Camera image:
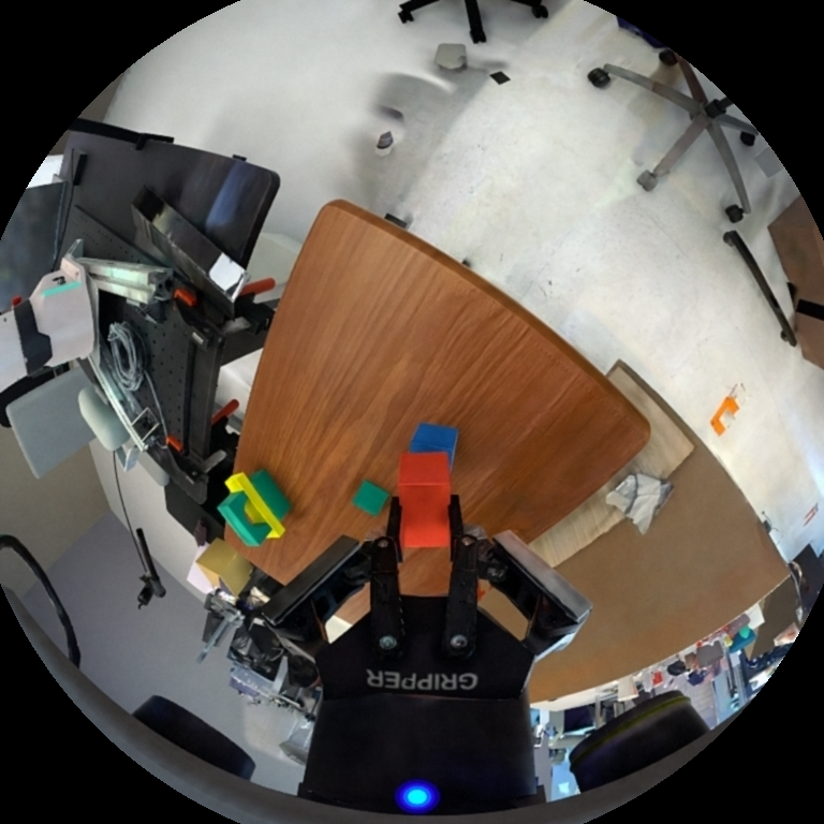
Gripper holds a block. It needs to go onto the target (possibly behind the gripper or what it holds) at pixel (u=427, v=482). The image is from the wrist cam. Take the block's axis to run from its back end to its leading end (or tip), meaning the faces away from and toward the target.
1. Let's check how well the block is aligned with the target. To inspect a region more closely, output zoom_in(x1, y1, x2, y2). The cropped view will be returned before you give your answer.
zoom_in(350, 390, 490, 530)
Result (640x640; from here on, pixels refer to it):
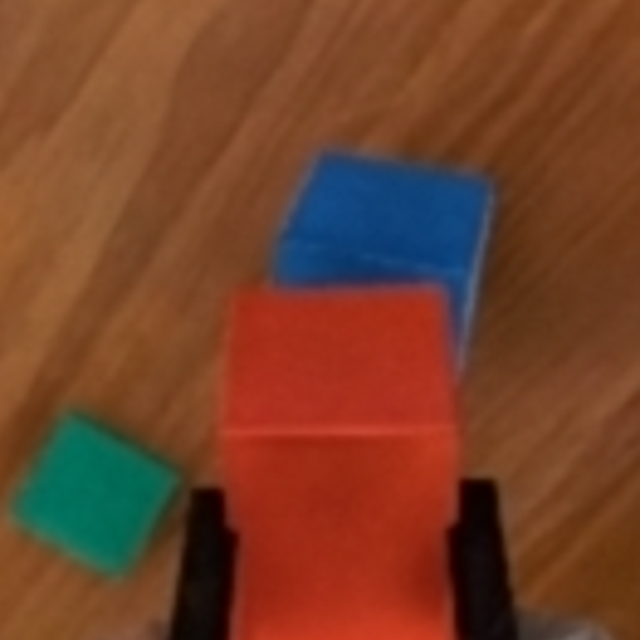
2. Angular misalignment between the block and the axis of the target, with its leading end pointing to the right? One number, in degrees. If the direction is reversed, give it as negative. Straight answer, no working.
-13
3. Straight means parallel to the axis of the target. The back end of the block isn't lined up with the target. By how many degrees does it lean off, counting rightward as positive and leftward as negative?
+13°
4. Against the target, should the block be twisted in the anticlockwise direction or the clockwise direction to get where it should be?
clockwise
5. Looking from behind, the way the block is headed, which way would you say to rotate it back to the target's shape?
Clockwise.
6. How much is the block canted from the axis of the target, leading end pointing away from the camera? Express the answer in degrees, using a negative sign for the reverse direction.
-1
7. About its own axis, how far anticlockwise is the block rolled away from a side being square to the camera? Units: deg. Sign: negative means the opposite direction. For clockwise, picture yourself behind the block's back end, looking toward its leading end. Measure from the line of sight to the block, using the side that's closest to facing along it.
1
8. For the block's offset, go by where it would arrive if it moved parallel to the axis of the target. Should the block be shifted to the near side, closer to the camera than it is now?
No
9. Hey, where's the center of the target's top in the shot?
(355, 421)
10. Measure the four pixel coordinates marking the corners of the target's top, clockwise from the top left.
(272, 240), (472, 274), (427, 574), (258, 541)
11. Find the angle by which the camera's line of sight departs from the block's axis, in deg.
44
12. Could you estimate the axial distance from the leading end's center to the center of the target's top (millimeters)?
7.4
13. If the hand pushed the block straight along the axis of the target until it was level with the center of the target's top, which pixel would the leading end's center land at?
(354, 412)
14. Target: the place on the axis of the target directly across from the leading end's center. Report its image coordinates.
(345, 451)
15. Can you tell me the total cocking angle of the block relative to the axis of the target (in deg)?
13
